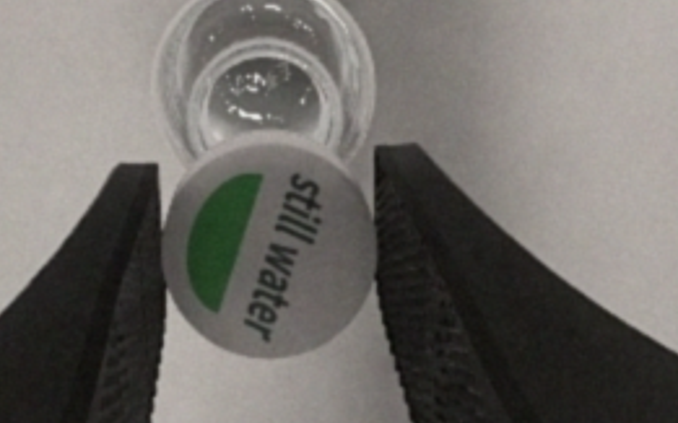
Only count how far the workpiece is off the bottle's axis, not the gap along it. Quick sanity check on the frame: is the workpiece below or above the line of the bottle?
Below

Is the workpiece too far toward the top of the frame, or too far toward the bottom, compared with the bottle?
Too far toward the bottom
